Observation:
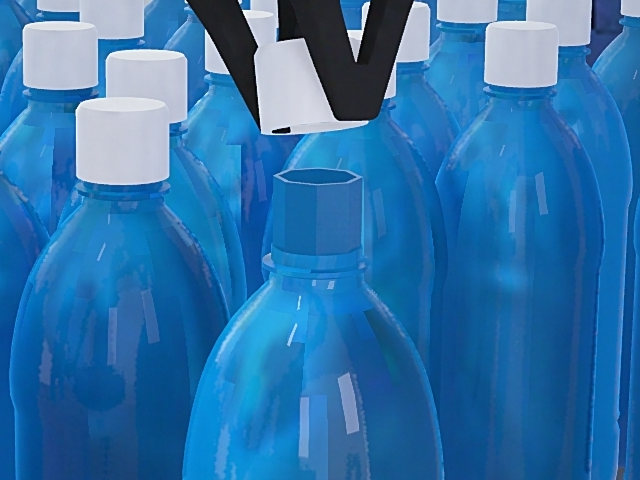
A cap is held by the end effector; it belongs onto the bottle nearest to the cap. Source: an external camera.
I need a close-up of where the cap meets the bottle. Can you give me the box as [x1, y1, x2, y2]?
[200, 20, 410, 230]
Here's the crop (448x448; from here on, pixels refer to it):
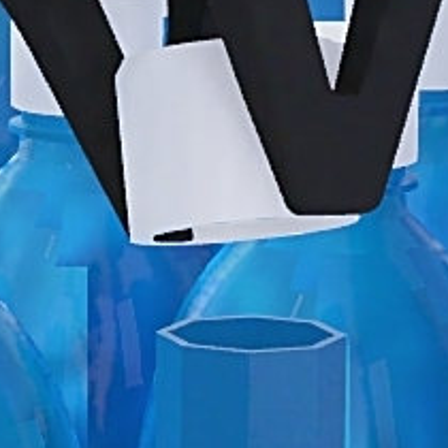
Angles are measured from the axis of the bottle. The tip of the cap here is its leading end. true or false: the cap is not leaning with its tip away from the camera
true
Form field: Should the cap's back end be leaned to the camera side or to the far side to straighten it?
The back end should be leaned 15.5° to the camera side.
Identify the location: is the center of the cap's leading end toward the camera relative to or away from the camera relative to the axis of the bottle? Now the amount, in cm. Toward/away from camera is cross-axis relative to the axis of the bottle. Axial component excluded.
Toward, 0.14 cm
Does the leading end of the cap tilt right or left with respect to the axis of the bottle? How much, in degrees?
Right, 6.3°
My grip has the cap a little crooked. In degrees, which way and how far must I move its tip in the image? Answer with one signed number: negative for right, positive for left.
6.3°
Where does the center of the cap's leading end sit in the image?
[244, 230]
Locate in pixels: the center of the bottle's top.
[251, 333]
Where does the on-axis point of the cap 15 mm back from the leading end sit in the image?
[234, 118]
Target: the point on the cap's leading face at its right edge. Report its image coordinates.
[359, 219]
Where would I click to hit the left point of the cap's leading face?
[130, 241]
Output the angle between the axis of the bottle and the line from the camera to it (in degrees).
78.5°
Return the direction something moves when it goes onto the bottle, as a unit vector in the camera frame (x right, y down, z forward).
[-0.02, 0.97, 0.23]
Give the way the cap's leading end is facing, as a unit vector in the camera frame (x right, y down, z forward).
[0.10, 0.99, -0.04]
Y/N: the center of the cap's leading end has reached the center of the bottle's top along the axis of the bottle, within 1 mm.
No
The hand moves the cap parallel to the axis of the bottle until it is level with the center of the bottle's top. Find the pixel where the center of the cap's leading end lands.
[243, 335]
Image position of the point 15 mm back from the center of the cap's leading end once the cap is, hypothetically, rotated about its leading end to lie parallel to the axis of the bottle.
[246, 119]
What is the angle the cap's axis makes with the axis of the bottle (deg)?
16.7°
